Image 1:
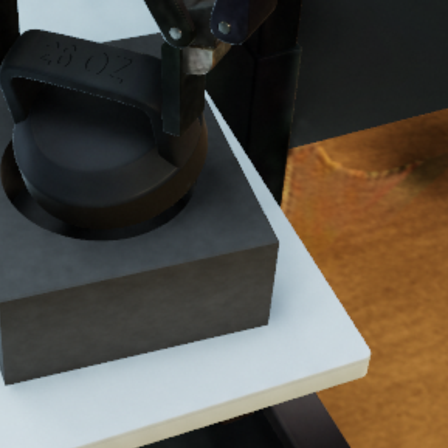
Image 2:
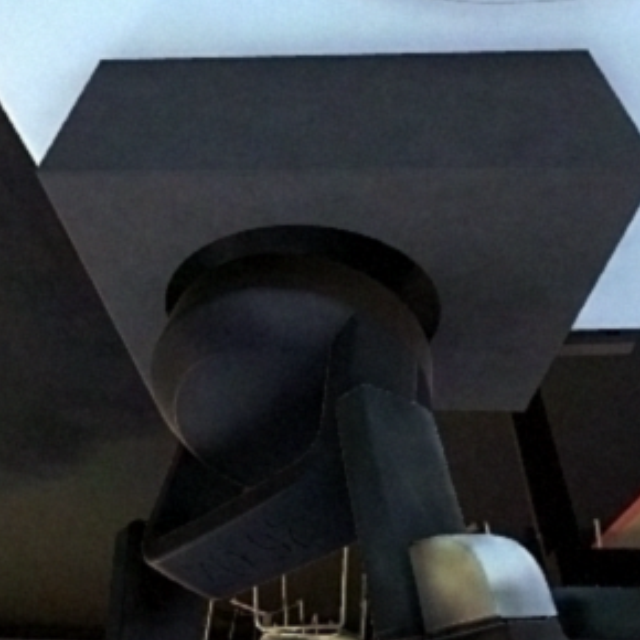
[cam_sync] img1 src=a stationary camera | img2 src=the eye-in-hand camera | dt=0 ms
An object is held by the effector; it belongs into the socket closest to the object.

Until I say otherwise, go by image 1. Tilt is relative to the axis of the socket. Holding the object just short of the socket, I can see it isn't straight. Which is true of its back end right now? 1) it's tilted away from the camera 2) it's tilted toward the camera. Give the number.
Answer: 2
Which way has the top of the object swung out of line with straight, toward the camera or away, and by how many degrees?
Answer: Toward the camera, 10.1°
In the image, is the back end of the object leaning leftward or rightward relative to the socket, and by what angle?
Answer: Leftward, 12.1°
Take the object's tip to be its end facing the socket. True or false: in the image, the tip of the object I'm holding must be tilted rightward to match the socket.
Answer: False
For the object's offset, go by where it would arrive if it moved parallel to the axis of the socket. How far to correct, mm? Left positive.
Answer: 6 mm
